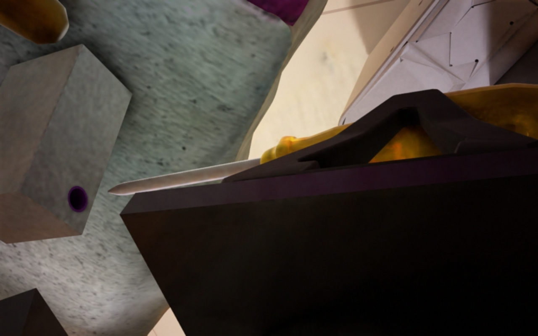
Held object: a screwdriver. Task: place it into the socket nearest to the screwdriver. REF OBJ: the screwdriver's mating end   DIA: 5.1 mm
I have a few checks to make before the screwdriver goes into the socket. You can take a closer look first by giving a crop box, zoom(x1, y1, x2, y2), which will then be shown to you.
zoom(40, 120, 160, 240)
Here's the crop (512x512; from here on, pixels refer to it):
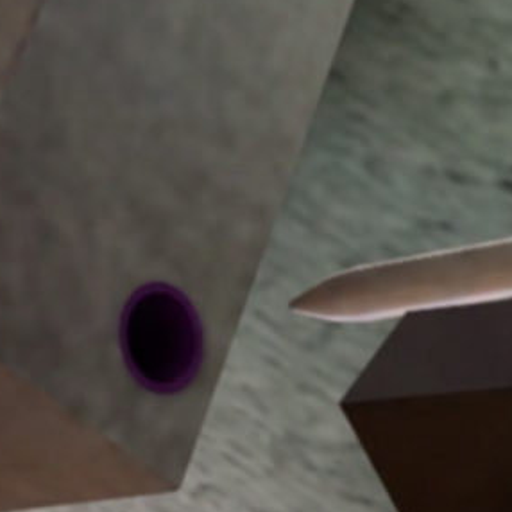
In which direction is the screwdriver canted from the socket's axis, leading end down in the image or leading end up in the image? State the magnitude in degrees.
down, 1 degree
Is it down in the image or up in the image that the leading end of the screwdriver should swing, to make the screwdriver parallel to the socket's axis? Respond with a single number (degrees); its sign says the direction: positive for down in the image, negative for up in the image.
-1
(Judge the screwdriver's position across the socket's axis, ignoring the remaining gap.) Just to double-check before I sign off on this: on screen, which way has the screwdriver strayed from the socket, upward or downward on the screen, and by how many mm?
Upward, 1.0 mm
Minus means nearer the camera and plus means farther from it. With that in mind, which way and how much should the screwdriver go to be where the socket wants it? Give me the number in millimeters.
-4.9 mm
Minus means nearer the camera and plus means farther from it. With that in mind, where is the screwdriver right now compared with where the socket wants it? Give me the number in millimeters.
+4.9 mm
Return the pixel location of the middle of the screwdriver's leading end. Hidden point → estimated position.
(292, 306)
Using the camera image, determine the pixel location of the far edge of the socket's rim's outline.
(195, 332)
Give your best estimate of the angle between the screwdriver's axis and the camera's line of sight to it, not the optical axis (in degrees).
49 degrees
